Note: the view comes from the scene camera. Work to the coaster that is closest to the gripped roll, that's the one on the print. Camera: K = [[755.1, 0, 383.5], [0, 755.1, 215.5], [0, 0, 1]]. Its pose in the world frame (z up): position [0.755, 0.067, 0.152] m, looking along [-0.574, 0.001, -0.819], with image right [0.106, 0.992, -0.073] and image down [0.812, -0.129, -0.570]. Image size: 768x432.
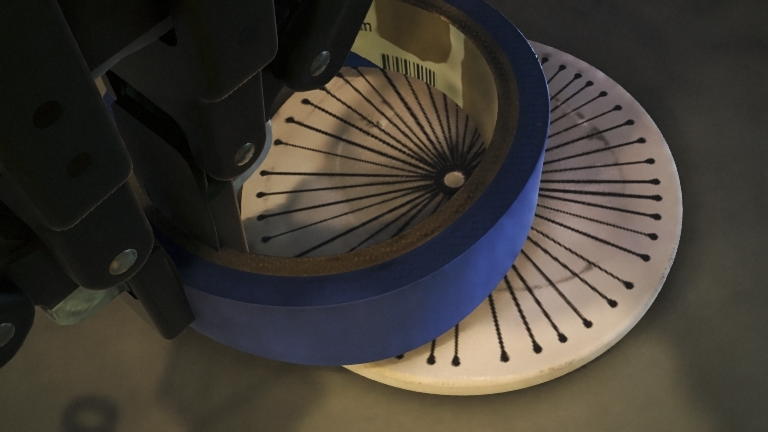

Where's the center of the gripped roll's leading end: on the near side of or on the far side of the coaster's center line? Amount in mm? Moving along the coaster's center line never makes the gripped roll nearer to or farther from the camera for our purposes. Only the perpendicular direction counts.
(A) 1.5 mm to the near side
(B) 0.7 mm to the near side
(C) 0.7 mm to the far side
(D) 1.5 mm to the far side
B
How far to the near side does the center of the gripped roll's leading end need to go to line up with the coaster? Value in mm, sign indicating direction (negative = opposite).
-0.7
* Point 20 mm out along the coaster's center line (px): (456, 121)
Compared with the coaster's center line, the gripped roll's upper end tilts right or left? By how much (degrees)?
0.0°
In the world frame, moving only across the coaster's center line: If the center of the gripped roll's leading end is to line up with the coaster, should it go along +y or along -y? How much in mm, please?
28.9 mm +y
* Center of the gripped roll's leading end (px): (332, 178)
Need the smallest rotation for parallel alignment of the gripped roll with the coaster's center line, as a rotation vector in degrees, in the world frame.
[0, 0, 0]
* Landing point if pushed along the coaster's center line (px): (335, 192)
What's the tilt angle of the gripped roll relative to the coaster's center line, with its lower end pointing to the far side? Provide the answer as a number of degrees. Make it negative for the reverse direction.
-0.4
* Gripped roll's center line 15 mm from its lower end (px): (323, 135)
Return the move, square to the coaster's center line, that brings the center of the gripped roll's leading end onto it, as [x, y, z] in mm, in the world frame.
[0.3, 28.9, 0.0]
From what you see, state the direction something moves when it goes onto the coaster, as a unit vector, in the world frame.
[0.00, 0.00, -1.00]
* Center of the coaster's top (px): (455, 177)
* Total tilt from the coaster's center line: 0.4°
